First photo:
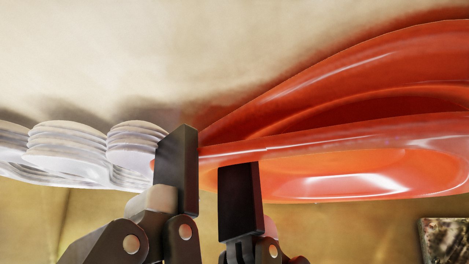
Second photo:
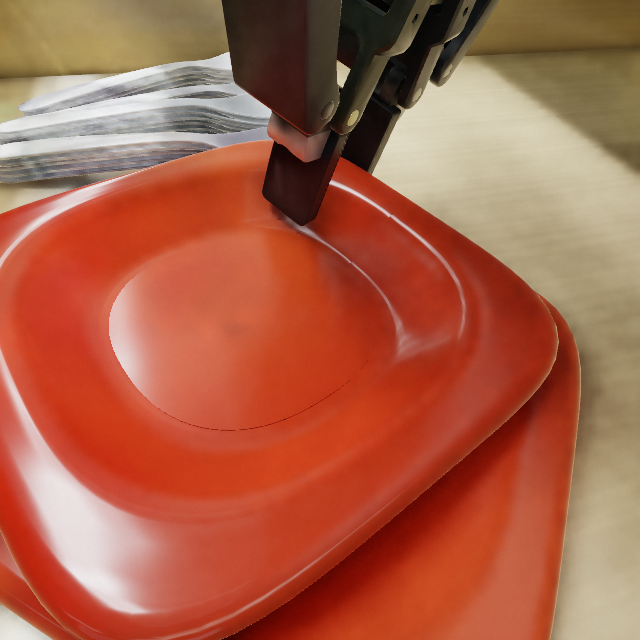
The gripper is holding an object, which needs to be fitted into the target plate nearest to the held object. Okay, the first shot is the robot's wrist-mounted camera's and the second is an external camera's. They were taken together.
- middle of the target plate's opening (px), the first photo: (371, 150)
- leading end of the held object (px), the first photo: (324, 156)
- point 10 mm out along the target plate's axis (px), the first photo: (374, 169)
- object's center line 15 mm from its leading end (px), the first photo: (326, 183)
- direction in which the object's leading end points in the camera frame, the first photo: [0.02, -0.94, 0.33]
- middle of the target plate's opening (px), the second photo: (292, 366)
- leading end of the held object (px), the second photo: (246, 316)
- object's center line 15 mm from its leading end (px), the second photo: (244, 280)
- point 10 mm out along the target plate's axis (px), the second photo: (293, 344)
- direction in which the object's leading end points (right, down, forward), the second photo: [-0.06, 0.69, 0.72]
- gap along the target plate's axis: 0 mm
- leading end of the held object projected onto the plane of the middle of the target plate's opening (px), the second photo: (246, 317)
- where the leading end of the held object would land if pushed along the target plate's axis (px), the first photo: (324, 155)

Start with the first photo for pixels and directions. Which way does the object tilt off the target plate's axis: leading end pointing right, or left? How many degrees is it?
right, 0.1°

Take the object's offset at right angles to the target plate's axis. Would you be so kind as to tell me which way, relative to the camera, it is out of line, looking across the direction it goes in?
Away from the camera

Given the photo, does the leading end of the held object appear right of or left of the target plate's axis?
left

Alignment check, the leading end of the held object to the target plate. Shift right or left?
right

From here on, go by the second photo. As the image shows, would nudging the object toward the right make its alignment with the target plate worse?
No

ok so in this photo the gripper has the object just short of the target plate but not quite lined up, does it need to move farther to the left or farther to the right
farther to the right
